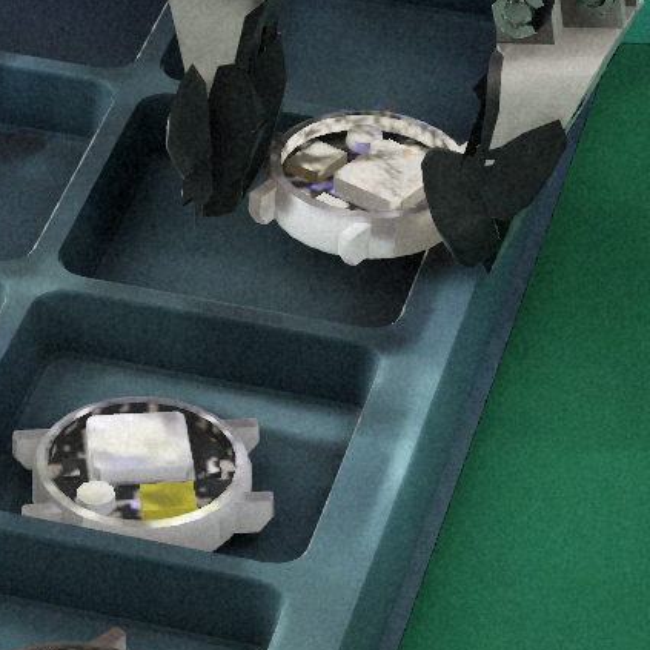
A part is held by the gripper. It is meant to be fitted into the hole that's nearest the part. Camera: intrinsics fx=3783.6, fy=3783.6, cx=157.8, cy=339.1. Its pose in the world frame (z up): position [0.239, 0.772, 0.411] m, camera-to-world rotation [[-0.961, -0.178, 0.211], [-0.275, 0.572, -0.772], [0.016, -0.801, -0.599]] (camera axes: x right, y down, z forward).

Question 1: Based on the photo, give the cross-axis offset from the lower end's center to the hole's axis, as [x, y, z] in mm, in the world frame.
[18.4, 2.2, 0.0]
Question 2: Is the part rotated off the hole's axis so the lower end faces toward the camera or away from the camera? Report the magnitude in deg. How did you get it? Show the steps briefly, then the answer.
If it were straight, the part would be seen about 55° from end-on
It's seen about 56° from end-on
Its top leans 56 - 55 = 1° away from the camera, so its lower end points toward the camera
Answer: Toward, 1°
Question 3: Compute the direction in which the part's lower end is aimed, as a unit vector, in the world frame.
[0.00, 0.02, -1.00]
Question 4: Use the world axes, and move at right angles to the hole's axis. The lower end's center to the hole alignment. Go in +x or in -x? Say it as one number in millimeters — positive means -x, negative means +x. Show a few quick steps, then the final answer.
Move right ≈ -18.4 mm, along [-0.98, -0.22, 0.00]
Move away from the camera ≈ 1.8 mm, along [0.22, -0.98, 0.00]
x: -18.4 × -0.98 + 1.8 × 0.22 = 18.4 mm
Answer: -18.4
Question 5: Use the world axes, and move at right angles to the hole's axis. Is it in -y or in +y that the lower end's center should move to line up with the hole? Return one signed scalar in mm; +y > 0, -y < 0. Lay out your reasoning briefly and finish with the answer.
Move right ≈ -18.4 mm, along [-0.98, -0.22, 0.00]
Move away from the camera ≈ 1.8 mm, along [0.22, -0.98, 0.00]
y: -18.4 × -0.22 + 1.8 × -0.98 = 2.3 mm
Answer: 2.3
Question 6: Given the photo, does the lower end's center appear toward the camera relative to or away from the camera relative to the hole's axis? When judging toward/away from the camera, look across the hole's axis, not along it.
Toward
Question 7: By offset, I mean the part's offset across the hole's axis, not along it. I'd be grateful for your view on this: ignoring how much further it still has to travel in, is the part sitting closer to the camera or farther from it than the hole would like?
closer
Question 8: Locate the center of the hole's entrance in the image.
(265, 205)
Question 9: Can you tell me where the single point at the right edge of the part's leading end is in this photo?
(464, 212)
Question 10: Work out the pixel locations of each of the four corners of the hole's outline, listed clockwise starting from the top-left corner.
(146, 89), (468, 144), (394, 332), (51, 269)
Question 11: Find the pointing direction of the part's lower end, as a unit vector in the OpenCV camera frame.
[-0.02, 0.81, 0.59]
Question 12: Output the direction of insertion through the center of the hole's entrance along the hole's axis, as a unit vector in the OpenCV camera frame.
[-0.02, 0.80, 0.60]
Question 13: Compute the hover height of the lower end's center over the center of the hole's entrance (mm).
2.0 mm
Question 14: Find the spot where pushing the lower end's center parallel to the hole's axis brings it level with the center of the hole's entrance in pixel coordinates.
(365, 216)
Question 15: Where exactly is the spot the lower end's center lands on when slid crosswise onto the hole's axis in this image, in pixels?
(265, 196)
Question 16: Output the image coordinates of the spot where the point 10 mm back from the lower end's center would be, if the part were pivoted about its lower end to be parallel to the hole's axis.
(368, 161)
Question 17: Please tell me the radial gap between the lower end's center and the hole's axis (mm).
18.5 mm
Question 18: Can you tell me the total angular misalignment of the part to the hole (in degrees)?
1°
